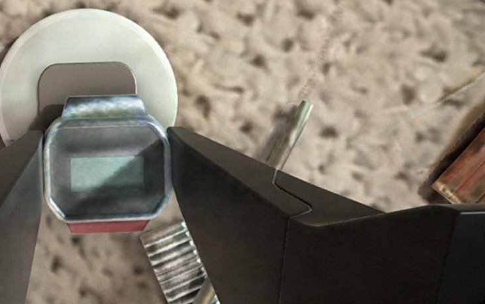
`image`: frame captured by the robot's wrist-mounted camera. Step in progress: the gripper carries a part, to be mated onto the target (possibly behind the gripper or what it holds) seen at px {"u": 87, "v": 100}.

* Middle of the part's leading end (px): [104, 161]
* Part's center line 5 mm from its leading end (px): [106, 168]
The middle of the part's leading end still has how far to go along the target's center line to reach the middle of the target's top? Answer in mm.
Unclear when looking along the axis: roughly 4 to 17 mm. A look from the side would help.
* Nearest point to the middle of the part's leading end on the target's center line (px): [88, 104]
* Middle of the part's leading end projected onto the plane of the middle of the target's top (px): [102, 154]
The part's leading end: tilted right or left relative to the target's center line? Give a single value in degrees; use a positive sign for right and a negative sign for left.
0
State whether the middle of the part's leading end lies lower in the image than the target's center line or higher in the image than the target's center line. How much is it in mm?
Lower, 16 mm
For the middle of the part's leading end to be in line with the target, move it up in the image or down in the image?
Up
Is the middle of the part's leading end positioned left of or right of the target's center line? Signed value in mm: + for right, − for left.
4
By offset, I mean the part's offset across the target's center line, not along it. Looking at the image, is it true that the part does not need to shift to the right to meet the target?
Yes
